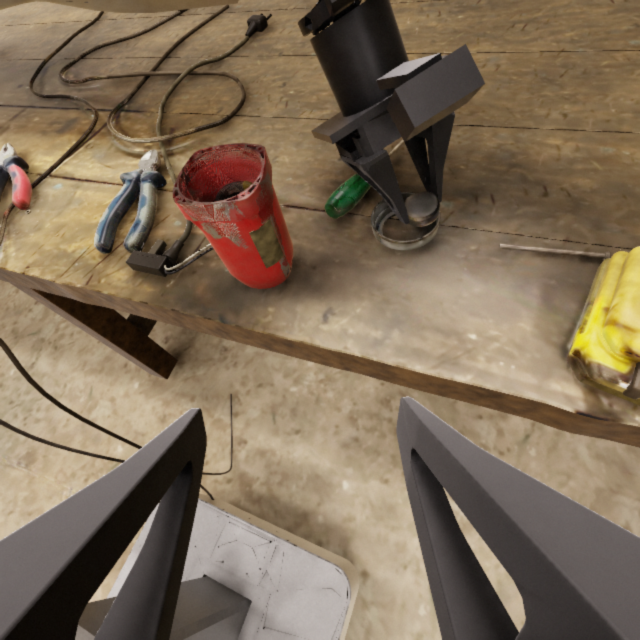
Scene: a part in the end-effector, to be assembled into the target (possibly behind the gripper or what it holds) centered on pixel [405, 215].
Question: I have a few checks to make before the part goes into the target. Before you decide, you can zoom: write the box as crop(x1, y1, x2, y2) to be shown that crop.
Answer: crop(320, 160, 510, 350)
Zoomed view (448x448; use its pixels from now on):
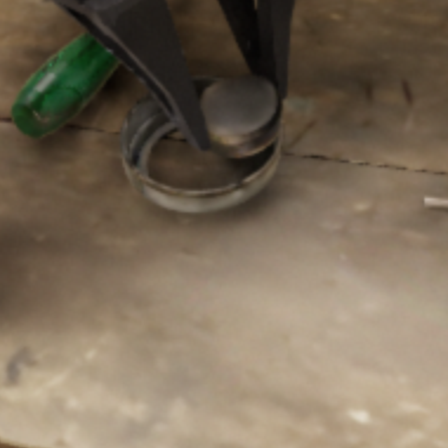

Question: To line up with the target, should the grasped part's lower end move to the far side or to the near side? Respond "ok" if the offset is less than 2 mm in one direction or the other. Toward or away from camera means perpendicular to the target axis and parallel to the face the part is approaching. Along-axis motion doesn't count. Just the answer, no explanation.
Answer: ok

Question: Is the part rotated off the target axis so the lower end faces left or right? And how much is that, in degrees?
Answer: 7.2° right

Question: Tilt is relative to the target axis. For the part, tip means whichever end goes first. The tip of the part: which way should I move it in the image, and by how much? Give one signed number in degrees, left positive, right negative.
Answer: 7.2°

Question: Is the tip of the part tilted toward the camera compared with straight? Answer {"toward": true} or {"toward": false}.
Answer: {"toward": false}

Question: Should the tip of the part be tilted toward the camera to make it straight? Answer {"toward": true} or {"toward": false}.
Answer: {"toward": true}

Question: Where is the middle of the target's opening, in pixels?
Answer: (200,131)

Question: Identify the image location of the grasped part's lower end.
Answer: (239,124)

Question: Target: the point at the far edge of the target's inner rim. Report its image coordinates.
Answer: (204,78)

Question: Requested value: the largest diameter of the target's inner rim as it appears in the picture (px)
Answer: 155

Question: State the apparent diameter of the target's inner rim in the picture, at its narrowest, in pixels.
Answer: 110

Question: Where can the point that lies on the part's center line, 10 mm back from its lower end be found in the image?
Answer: (237,106)

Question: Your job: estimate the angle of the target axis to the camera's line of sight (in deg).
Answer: 44.9

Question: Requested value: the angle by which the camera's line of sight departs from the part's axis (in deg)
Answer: 39.1

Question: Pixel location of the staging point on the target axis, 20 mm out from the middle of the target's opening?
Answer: (201,92)

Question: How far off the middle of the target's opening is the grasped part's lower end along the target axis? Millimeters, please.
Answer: 4.9 mm

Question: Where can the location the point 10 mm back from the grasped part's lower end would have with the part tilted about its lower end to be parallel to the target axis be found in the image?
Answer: (240,104)

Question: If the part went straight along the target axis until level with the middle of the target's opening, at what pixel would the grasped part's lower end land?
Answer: (238,133)
